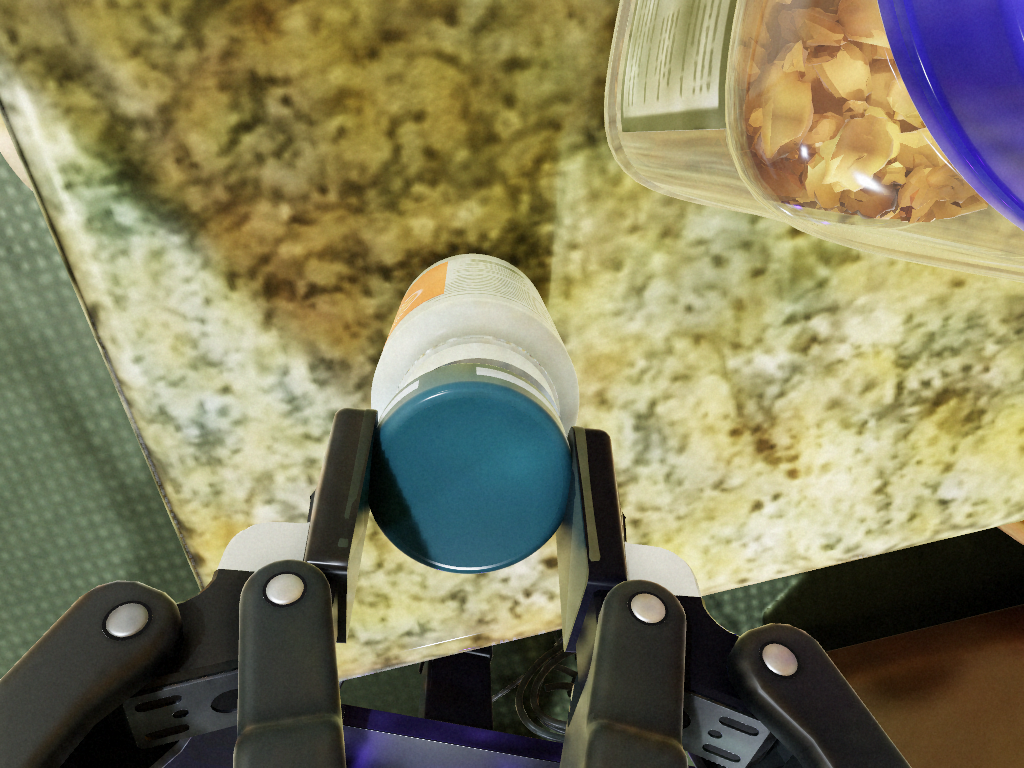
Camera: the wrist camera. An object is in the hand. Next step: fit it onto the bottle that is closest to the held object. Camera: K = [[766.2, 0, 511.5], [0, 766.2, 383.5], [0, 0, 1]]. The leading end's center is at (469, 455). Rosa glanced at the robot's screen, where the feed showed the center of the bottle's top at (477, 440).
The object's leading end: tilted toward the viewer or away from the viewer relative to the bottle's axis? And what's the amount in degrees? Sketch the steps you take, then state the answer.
Leading end at (469, 455)
10 mm back along its center line: (470, 476)
If it were straight, that would be at (470, 476)
The difference has a component of 0.0 px away from the viewer
At about 4.88 px/mm, that's 0.0 / 4.88 = 0.0 mm
Its rear end leans asin(0.0 / 10) = 0° that way
Answer: 0 deg
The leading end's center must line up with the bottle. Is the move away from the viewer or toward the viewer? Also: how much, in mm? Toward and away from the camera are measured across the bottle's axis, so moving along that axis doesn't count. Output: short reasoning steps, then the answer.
Leading end at (469, 455), bottle at (477, 440)
Gap along the axis ≈ 8.7 mm
Pushed straight on, it lands at (469, 438)
Its miss has a component of 2.1 px toward the viewer
Scale that way ≈ 4.41 px/mm
Offset = 2.1 / 4.41 = 0.5 mm
Answer: 0.5 mm away
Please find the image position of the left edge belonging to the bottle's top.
(390, 444)
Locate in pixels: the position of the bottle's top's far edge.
(480, 518)
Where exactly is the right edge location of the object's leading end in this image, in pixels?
(566, 451)
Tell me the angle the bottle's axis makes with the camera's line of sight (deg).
22
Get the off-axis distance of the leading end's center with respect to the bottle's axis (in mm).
1.8
